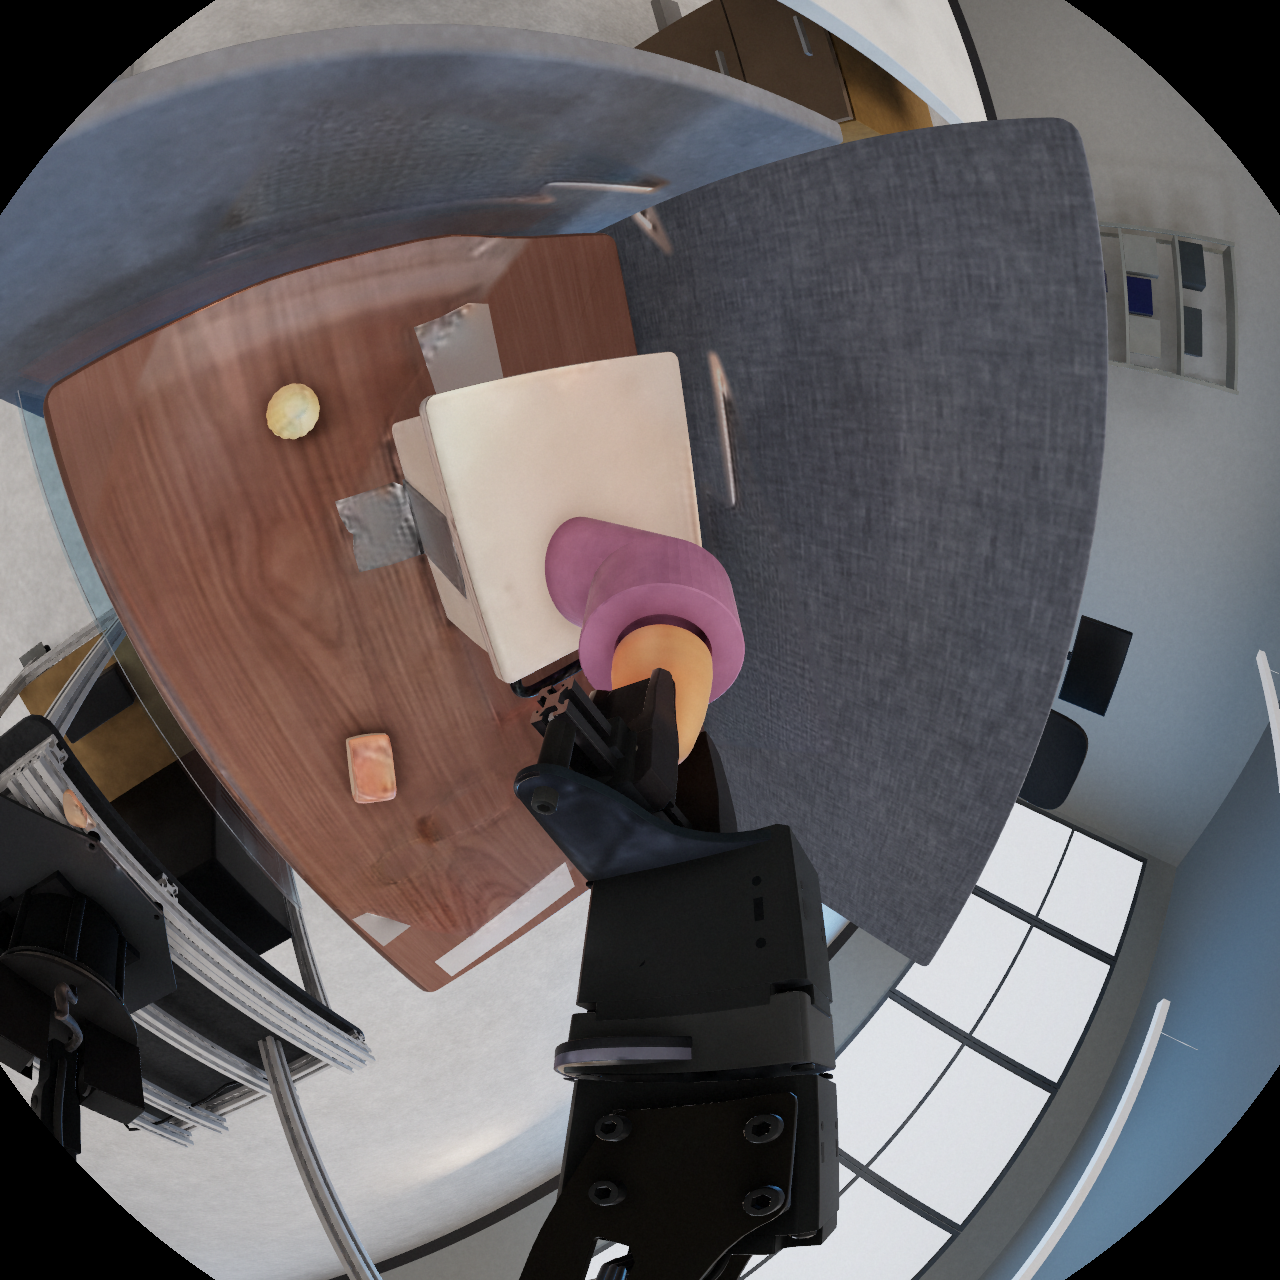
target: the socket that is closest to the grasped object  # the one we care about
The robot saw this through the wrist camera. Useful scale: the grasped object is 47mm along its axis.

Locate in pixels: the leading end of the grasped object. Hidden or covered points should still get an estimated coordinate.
(661, 664)

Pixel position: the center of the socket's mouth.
(661, 656)

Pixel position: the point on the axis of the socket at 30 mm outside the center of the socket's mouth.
(662, 712)

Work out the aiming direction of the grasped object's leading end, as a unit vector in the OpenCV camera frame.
[0.04, -0.59, 0.81]

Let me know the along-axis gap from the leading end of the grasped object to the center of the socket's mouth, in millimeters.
7.8

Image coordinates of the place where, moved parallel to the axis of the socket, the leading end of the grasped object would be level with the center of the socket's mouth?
(661, 651)

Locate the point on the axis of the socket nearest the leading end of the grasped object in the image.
(661, 669)

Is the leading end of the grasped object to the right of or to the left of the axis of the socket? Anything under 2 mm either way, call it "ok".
ok

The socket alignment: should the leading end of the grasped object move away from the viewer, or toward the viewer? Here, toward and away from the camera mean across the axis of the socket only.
away

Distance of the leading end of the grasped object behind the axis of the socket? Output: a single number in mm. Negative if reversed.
-2.3
